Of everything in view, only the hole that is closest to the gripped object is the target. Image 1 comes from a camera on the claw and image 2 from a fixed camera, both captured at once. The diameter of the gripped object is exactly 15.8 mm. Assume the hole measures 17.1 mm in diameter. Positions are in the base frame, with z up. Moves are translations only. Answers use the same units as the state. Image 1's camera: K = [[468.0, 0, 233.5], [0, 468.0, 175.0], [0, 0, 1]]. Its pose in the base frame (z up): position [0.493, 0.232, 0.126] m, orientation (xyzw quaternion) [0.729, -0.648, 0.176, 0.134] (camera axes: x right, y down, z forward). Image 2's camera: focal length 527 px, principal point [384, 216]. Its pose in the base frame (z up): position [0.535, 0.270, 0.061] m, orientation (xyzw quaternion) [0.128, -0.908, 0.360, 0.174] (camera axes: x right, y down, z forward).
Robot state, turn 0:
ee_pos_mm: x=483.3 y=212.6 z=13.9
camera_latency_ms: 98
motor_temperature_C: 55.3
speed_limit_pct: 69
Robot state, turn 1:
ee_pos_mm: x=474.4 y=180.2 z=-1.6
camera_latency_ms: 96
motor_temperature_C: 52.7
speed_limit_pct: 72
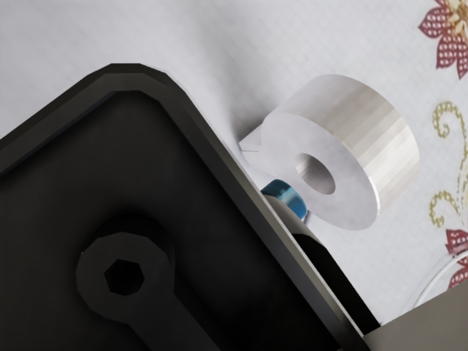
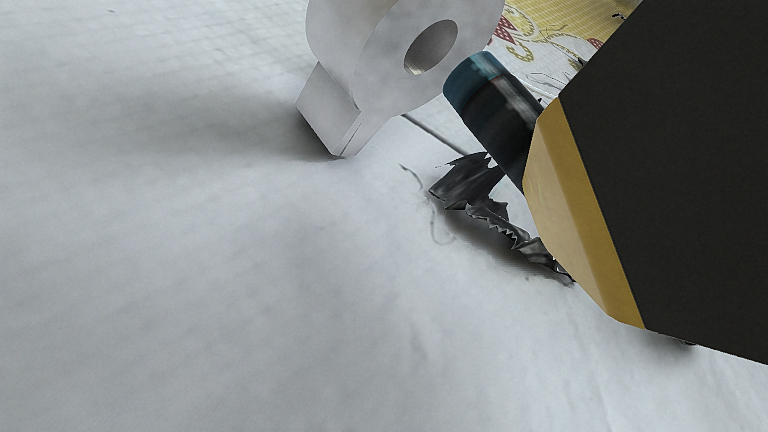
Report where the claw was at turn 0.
x=483.3 y=212.6 z=13.9
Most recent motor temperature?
52.7 C
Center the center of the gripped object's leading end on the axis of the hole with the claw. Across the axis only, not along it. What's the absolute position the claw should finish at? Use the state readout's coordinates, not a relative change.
x=473.5 y=179.3 z=-4.7
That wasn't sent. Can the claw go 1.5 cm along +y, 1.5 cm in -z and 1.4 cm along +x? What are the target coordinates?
x=488.4 y=195.2 z=-16.6
